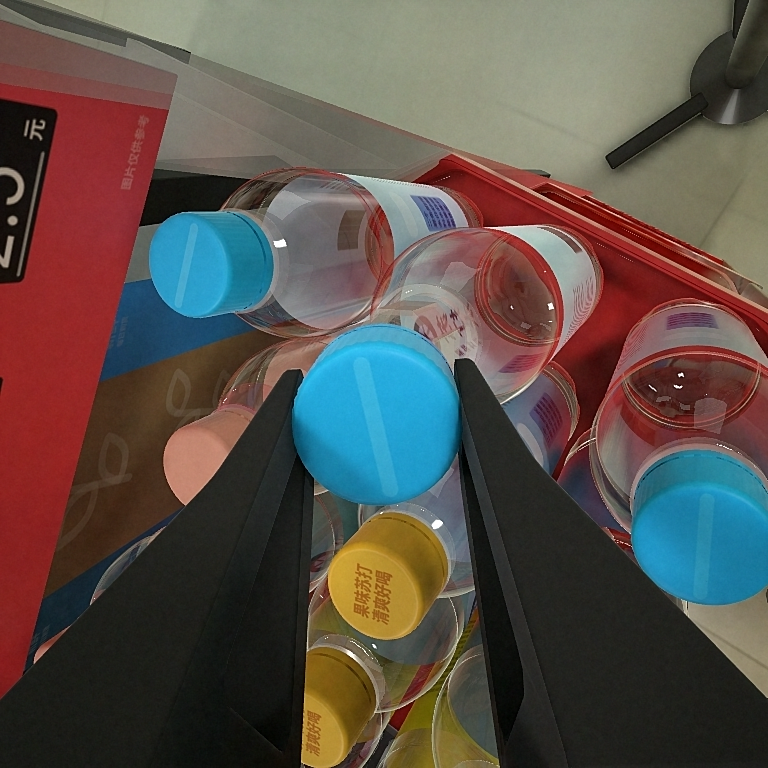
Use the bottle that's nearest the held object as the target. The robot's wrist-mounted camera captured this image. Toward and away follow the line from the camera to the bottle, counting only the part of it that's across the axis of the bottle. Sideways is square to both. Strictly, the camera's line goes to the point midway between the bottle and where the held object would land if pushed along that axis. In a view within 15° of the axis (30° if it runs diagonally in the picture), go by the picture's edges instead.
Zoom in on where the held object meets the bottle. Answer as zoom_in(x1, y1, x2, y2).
zoom_in(310, 150, 650, 490)
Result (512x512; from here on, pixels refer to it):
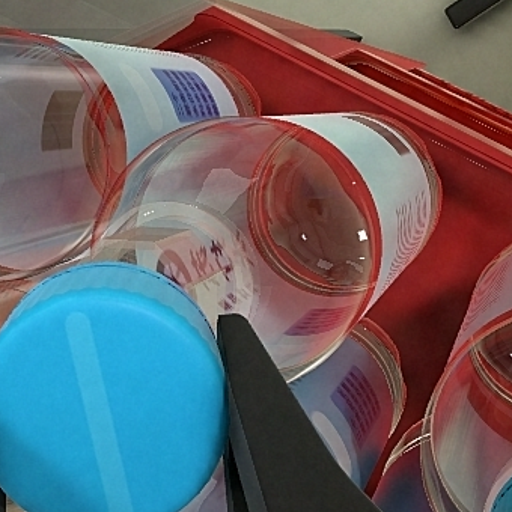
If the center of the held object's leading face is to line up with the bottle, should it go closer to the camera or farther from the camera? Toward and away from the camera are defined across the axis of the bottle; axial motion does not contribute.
Farther
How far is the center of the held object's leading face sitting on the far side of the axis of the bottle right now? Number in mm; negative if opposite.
-8.3
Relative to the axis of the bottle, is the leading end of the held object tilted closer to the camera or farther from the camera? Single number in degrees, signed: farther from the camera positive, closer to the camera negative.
20.0
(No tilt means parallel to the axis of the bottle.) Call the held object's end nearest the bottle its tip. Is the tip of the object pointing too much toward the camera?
No
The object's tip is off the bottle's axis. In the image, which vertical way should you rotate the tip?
Down
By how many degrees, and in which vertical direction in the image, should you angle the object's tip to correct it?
9.8° down
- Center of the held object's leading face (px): [107, 373]
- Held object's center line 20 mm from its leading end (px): [100, 418]
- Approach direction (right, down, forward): [0.41, -0.24, 0.88]
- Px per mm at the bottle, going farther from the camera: 5.5
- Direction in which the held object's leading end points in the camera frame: [0.04, -0.23, 0.97]
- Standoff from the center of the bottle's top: 31.1 mm
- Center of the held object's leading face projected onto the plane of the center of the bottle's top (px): [188, 324]
